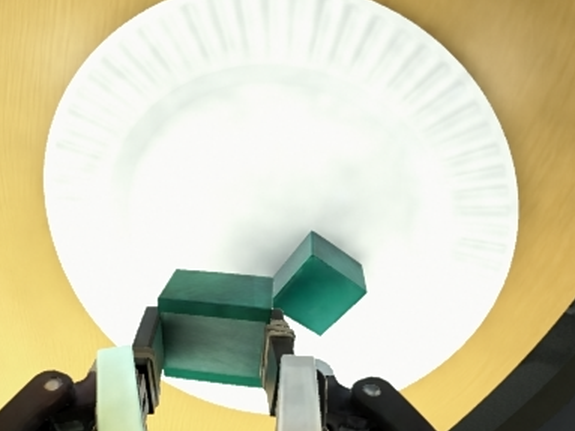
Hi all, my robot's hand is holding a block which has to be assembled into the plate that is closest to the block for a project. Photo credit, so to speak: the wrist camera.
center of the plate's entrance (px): [262, 248]
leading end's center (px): [223, 310]
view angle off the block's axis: 32 deg
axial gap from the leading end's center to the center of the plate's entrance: 24.4 mm
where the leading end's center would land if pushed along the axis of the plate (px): [233, 278]
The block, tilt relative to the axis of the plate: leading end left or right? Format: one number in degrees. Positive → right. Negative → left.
-1
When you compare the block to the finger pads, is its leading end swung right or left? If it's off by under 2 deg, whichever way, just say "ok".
right
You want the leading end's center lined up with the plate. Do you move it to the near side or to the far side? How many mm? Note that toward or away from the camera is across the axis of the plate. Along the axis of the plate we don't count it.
near side, 20.6 mm
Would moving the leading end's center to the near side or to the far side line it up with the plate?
near side
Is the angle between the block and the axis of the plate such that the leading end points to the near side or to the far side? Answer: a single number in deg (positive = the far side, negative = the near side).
+9
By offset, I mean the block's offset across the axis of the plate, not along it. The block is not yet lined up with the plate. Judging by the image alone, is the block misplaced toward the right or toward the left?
Toward the left
